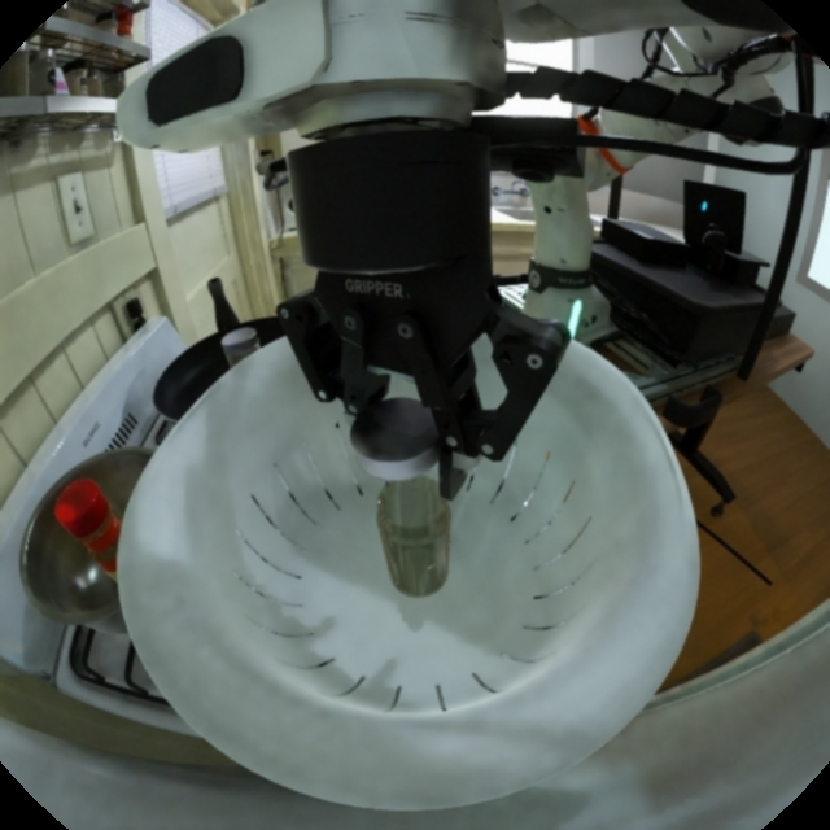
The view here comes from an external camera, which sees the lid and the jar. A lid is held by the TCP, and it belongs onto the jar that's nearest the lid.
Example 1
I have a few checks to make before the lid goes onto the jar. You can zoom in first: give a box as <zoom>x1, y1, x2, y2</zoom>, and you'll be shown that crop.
<zoom>310, 390, 480, 560</zoom>
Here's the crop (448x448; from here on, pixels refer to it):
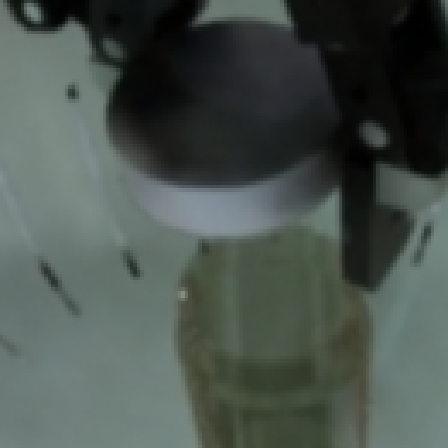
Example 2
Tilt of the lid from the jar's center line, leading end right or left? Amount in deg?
right, 3°
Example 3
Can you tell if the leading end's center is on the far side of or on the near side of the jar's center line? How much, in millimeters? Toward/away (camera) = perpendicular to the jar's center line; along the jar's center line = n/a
far side, 8.1 mm
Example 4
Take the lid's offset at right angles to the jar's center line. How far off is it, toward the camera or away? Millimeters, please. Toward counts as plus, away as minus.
-8.1 mm
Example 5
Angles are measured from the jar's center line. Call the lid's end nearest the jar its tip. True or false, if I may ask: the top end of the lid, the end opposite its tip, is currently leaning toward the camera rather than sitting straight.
True
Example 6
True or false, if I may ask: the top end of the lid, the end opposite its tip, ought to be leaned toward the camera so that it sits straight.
False
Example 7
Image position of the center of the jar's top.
(270, 289)
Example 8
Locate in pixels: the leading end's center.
(235, 147)
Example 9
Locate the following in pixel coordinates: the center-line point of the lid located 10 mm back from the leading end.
(227, 109)
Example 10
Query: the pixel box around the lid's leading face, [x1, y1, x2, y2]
[119, 66, 354, 242]
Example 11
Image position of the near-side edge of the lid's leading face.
(244, 240)
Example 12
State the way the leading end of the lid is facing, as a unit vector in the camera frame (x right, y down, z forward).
[0.10, 0.74, 0.67]
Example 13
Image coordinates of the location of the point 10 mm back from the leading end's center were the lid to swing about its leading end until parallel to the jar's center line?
(230, 107)
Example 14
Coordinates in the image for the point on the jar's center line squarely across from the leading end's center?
(259, 175)
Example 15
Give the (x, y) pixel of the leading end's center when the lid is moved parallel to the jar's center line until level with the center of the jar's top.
(248, 261)
